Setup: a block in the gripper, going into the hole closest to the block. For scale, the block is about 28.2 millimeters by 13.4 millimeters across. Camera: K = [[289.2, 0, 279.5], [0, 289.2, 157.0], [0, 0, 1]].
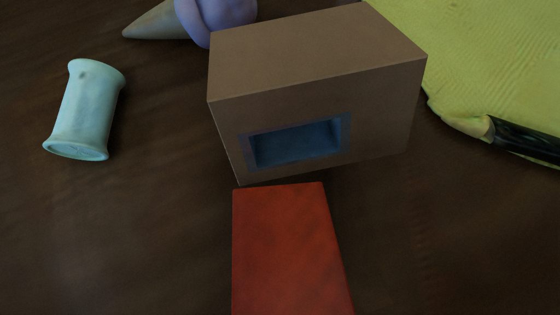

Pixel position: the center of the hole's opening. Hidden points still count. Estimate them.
(296,144)

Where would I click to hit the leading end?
(277,196)

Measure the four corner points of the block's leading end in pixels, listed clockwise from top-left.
(232,188), (322,180), (318,204), (237,211)

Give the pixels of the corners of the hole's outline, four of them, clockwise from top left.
(248,136), (340,117), (340,151), (257,168)

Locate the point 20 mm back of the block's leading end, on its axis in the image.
(284,254)

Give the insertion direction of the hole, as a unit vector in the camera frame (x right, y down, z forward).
[-0.15, -0.69, 0.71]

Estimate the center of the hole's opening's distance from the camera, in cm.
9.7 cm

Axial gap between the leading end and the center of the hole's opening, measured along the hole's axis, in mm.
11.8 mm

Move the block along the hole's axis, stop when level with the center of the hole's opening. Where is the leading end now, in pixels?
(273,170)

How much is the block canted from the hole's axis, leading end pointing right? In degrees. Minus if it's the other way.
3.0

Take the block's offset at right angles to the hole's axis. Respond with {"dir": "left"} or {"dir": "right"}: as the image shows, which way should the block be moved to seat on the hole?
{"dir": "right"}

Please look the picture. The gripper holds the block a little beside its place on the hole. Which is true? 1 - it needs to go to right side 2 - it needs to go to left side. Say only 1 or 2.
1

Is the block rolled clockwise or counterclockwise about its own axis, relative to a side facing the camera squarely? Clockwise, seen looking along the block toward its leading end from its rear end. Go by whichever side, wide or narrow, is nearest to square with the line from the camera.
clockwise

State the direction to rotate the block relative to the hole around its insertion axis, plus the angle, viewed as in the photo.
counterclockwise, 7.3°

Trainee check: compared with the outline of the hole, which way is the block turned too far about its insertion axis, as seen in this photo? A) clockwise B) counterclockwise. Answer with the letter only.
A

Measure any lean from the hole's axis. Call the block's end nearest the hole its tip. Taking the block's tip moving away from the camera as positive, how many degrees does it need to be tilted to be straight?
2.6°

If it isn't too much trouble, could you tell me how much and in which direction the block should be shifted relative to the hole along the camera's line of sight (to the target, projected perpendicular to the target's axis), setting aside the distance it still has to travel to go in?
10.2 mm toward the camera

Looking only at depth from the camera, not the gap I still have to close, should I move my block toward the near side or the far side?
Toward the near side.

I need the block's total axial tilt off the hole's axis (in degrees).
3.9
